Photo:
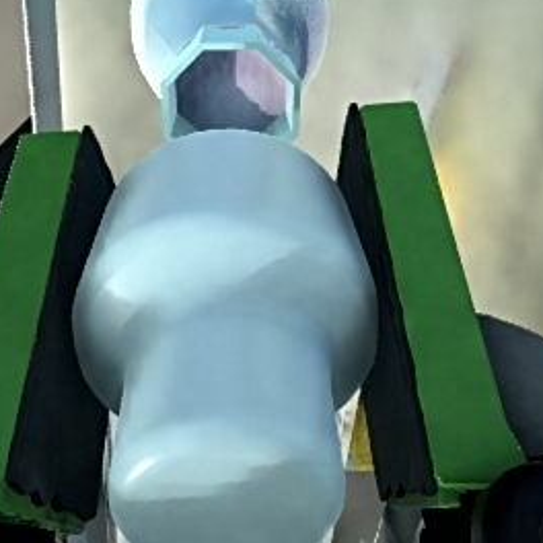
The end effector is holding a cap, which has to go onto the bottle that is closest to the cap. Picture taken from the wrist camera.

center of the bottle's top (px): [231, 111]
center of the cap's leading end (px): [227, 234]
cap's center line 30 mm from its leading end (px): [227, 439]
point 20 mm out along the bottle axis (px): [231, 155]
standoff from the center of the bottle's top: 31 mm
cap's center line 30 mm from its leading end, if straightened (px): [227, 434]
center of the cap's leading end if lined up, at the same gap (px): [231, 188]
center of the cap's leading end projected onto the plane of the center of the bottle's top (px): [228, 145]
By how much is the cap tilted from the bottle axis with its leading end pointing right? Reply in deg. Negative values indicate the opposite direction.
0
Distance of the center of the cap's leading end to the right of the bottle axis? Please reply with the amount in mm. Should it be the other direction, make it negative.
-1
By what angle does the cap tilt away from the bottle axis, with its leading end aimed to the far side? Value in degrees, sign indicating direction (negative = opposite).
-1
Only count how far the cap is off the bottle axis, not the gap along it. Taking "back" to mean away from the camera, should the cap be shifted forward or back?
forward
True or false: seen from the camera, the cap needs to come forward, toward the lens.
True
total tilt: 1 degree
